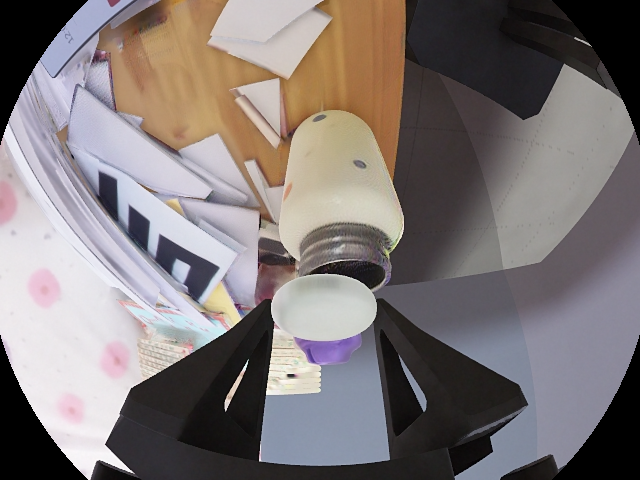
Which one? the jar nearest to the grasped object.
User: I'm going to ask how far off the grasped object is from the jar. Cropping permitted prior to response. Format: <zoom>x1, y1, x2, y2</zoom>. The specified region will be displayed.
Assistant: <zoom>180, 140, 440, 400</zoom>
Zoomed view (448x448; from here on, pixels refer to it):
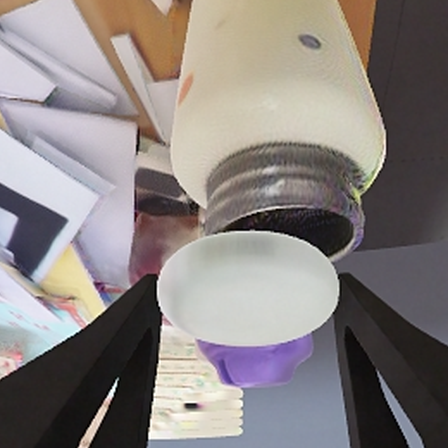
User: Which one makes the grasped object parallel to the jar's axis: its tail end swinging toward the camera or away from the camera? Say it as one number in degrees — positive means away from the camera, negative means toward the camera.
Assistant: +10
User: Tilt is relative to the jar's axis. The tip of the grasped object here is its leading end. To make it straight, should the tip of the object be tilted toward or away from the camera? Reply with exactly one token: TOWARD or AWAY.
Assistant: TOWARD
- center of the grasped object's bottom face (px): (247, 274)
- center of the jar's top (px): (286, 244)
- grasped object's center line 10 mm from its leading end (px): (248, 304)
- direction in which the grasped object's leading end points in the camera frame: [0.00, -0.70, 0.72]
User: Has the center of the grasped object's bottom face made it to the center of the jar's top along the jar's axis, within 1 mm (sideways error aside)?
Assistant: no
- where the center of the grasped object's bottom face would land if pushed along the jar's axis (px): (247, 244)
